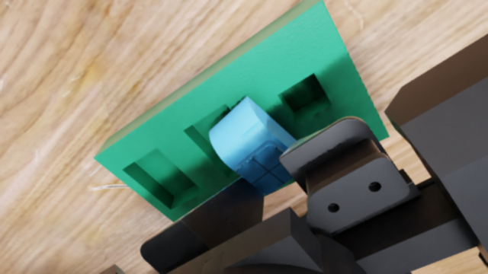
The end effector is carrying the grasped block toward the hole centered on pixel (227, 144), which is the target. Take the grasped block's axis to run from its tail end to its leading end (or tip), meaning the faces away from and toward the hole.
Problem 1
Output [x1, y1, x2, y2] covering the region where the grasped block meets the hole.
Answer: [180, 14, 440, 274]
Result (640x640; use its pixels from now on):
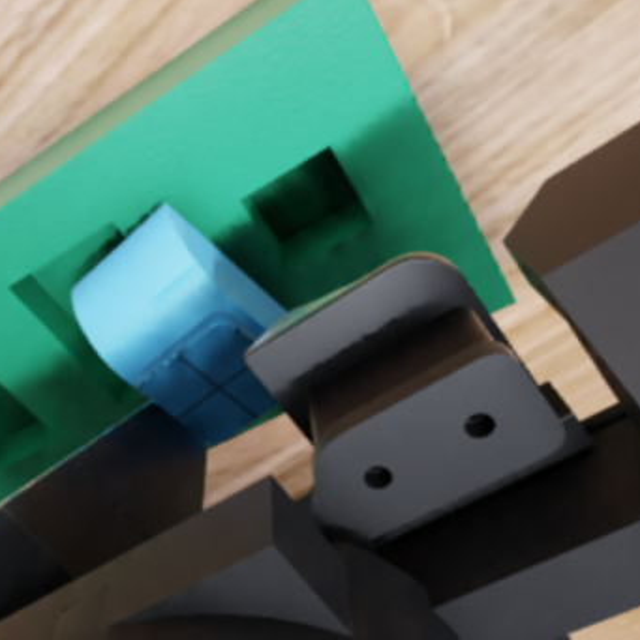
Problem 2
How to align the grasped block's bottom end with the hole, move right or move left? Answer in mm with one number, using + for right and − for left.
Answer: -18
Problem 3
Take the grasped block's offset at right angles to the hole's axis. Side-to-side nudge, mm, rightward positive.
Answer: -18 mm
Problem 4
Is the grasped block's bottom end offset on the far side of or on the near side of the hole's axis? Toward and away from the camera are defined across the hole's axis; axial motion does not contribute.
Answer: near side
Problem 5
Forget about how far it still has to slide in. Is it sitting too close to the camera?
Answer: Yes
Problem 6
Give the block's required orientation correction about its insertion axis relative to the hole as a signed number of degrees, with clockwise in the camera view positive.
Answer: 11°
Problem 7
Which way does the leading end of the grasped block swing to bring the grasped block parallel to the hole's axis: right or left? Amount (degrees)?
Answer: right, 1°
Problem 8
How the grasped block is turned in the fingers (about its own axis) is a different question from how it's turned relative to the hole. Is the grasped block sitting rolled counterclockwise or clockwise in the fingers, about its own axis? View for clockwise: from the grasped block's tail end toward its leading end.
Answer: counterclockwise
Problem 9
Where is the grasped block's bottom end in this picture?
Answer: (188, 306)
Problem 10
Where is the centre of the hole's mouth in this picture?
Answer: (117, 321)
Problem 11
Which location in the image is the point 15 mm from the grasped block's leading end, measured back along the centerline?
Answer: (192, 343)
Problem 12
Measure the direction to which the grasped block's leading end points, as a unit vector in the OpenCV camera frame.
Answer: [-0.01, -0.55, 0.83]
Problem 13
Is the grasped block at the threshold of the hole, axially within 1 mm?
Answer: no
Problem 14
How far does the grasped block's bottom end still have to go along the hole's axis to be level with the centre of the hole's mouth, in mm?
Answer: 11 mm
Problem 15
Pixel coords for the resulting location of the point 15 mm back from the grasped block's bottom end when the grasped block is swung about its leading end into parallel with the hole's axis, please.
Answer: (191, 343)
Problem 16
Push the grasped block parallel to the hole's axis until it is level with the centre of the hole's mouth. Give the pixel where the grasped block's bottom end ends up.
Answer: (187, 282)
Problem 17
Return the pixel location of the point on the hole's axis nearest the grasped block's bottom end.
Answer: (115, 347)
